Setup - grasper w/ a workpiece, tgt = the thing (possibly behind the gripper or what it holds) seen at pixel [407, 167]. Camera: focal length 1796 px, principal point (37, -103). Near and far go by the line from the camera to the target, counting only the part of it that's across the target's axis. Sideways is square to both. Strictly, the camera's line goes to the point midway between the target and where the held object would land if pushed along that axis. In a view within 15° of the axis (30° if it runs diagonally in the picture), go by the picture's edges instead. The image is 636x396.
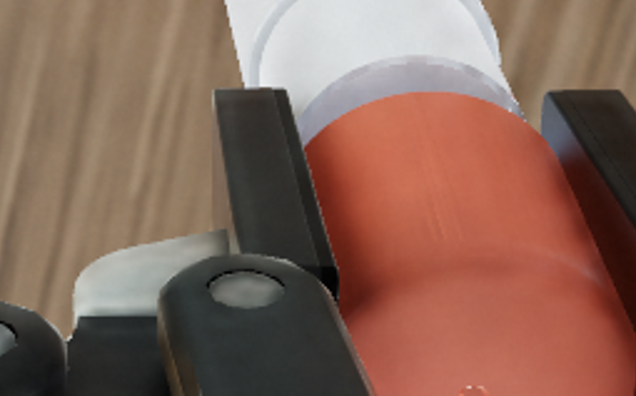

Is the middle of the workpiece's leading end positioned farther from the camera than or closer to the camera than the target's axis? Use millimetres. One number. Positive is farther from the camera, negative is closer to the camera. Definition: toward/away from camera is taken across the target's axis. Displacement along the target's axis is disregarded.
+3

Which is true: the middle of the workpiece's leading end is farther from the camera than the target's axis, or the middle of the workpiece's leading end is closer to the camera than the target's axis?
Farther

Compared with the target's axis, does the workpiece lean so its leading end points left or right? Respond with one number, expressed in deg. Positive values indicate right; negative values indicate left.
+2
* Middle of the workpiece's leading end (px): (421, 221)
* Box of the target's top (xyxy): [282, 55, 532, 273]
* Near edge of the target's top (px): (368, 62)
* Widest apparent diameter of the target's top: 251 px
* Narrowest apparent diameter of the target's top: 215 px
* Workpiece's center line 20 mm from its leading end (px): (460, 353)
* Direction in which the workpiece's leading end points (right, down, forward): [0.04, -0.36, 0.93]
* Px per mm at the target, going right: 10.9

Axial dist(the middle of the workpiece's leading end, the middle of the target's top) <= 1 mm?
No
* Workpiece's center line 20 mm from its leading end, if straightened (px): (471, 352)
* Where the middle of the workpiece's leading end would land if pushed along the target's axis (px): (411, 194)
